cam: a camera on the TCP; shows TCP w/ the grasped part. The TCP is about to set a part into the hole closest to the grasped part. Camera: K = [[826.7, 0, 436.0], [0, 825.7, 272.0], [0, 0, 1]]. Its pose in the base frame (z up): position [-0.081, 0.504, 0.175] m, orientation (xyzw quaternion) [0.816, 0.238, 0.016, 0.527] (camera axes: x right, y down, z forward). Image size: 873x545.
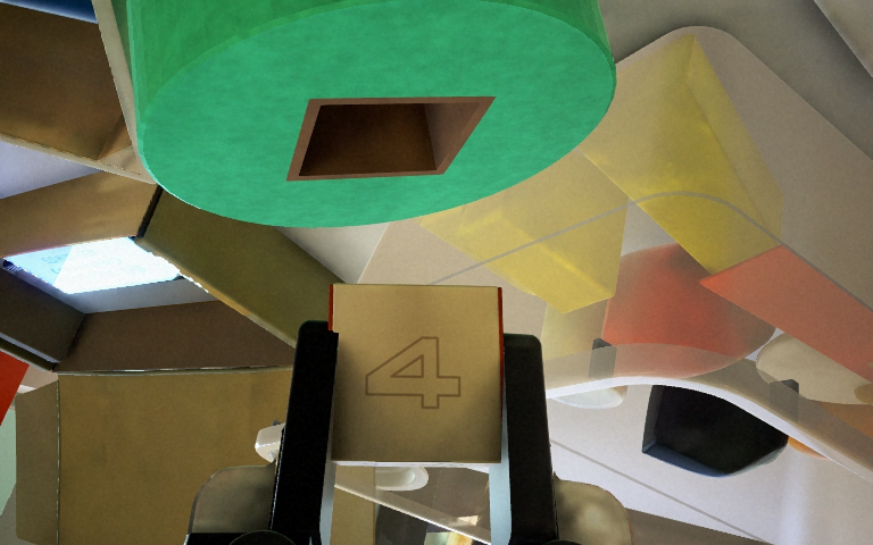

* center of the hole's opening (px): (385, 141)
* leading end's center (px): (414, 302)
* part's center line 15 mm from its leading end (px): (412, 382)
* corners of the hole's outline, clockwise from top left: (319, 104), (481, 102), (437, 170), (298, 176)
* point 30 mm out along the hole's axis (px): (408, 276)
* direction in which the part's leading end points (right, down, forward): [0.01, -0.97, 0.25]
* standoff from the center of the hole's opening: 37.4 mm
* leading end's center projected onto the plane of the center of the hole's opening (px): (382, 123)
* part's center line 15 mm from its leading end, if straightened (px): (427, 380)
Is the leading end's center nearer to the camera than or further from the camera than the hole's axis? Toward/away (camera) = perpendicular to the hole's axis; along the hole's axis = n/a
nearer
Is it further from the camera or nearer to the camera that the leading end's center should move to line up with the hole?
further
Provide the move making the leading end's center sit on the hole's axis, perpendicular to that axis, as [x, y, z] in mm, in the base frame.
[3.0, -7.4, -1.4]
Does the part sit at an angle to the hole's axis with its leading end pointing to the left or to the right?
right
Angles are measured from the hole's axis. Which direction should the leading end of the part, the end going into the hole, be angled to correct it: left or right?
left
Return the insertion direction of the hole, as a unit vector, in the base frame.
[-0.42, 0.00, -0.91]
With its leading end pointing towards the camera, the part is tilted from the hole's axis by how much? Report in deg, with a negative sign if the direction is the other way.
2.0
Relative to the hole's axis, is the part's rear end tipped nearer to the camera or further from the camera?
further
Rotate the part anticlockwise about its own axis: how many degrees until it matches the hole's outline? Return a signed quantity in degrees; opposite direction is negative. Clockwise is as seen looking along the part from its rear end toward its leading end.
-14.1
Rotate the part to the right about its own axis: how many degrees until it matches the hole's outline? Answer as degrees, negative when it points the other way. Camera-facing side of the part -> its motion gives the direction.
14.1
